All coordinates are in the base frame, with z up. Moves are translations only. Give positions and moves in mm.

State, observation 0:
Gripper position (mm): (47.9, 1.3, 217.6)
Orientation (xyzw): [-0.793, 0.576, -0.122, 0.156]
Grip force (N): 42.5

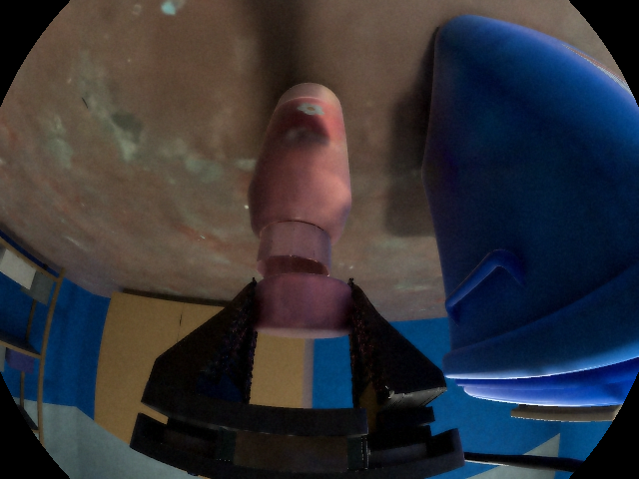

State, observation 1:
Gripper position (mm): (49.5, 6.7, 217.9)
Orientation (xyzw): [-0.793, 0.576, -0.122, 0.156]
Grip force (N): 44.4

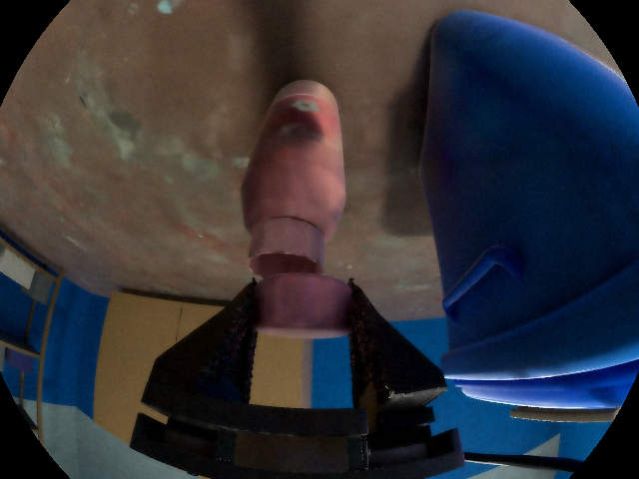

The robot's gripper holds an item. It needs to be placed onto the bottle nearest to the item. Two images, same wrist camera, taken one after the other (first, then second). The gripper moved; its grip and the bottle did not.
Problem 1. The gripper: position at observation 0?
(47.9, 1.3, 217.6)

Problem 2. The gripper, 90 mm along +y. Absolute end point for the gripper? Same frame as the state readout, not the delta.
(49.5, 96.7, 217.9)
